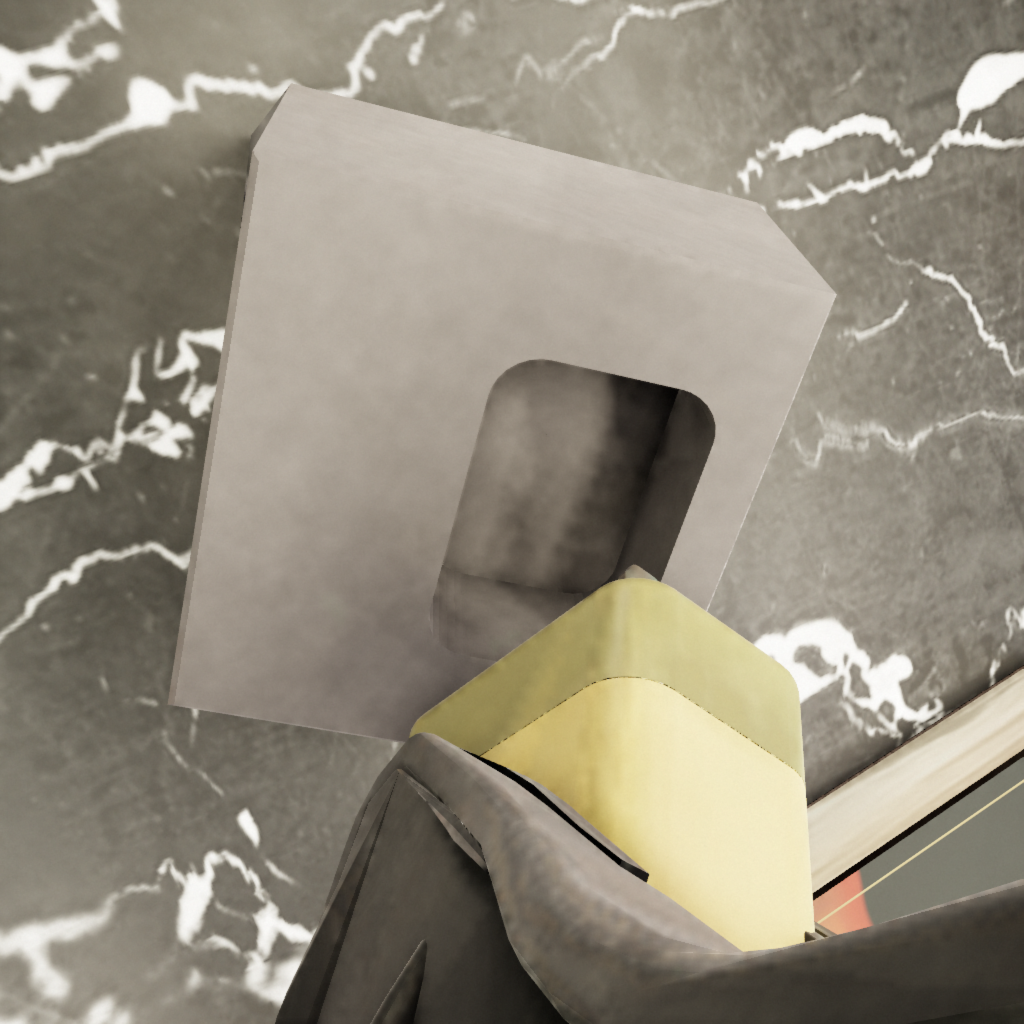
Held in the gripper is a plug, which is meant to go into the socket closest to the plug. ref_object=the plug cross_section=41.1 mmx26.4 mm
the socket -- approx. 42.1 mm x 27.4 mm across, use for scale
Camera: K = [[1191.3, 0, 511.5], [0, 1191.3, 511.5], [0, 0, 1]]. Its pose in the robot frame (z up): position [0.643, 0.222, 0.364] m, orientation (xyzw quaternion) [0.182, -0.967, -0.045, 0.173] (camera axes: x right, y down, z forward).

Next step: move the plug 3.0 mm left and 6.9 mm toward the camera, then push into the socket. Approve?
No. Swing the plug's back end 13° right and 11° toward the camera, pivoting on its leading end. Twist it 25° counterclockwise, as seen from its back end. Then make that move, and slide it straight in.
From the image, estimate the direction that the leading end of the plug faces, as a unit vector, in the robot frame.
[-0.14, -0.65, -0.74]
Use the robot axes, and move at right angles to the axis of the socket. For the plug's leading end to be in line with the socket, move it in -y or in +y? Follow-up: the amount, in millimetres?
3.4 mm -y
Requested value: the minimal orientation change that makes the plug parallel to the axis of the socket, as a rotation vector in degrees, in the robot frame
[16, -4, 0]
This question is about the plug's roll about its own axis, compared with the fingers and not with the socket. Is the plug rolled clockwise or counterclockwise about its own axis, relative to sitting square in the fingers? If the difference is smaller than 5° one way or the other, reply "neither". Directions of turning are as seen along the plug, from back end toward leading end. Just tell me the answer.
Clockwise
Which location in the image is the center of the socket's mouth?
[566, 530]
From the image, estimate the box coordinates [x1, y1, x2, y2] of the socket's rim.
[419, 348, 729, 683]
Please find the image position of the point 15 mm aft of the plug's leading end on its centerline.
[596, 697]
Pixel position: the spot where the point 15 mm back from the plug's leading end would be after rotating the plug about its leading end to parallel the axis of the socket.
[622, 676]
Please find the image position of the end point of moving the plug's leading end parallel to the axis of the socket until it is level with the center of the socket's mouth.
[599, 571]
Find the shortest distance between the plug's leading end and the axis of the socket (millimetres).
7.5
